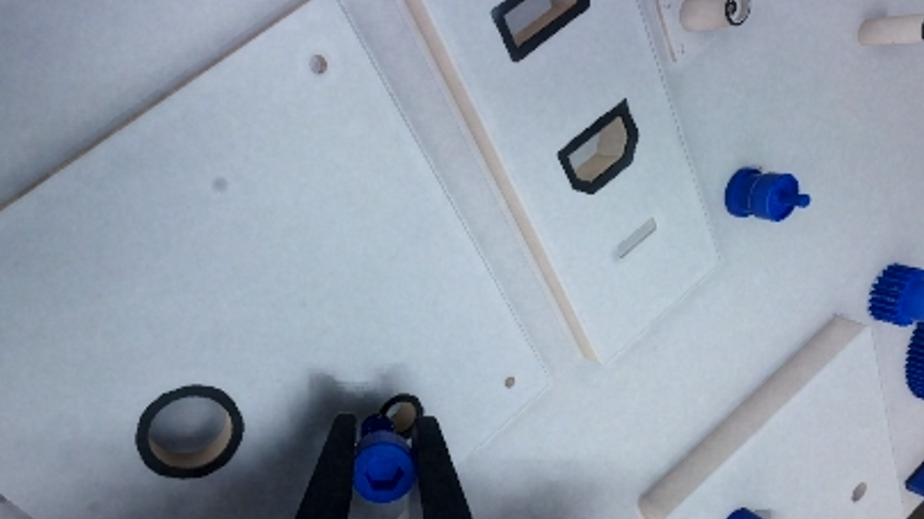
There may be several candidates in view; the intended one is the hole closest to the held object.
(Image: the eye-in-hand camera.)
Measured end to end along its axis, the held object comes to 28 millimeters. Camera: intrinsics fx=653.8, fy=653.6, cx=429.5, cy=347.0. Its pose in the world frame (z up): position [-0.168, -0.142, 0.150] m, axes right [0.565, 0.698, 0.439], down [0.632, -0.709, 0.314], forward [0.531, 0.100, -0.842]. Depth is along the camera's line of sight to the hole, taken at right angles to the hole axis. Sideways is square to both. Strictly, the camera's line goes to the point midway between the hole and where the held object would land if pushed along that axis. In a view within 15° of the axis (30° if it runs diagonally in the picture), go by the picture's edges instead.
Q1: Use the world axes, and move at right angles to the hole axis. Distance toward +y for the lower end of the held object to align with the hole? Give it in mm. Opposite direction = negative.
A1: 5.9

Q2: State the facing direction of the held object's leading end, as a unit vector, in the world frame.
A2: [0.34, 0.15, -0.93]

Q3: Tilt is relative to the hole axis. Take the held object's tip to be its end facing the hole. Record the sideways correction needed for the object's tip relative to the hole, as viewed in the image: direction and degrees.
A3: Left, 9°

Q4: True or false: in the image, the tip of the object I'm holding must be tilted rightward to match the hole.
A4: False

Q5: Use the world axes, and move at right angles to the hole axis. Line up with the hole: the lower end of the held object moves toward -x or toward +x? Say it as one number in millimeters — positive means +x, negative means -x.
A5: 4.4

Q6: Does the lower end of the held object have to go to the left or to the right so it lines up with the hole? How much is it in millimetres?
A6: 6.1 mm right

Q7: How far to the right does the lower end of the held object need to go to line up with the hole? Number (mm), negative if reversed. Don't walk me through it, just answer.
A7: 6.1

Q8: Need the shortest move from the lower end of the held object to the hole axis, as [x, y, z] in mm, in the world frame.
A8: [4.4, 5.9, 0.0]

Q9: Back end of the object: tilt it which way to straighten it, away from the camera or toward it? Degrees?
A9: Away from the camera, 20°

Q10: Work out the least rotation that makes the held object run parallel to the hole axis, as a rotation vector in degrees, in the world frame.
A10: [-9, 20, 0]

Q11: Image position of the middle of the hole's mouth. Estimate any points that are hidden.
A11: (401, 418)

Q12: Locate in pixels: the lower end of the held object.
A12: (377, 429)

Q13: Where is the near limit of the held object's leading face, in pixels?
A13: (366, 416)

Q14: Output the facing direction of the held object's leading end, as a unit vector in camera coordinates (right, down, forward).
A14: [-0.11, -0.18, 0.98]

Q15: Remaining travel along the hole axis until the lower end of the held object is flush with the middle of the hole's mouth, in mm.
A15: 2.6 mm

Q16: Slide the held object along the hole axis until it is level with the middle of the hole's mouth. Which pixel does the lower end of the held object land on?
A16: (373, 425)

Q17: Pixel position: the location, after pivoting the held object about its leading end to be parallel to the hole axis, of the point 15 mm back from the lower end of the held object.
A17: (402, 458)
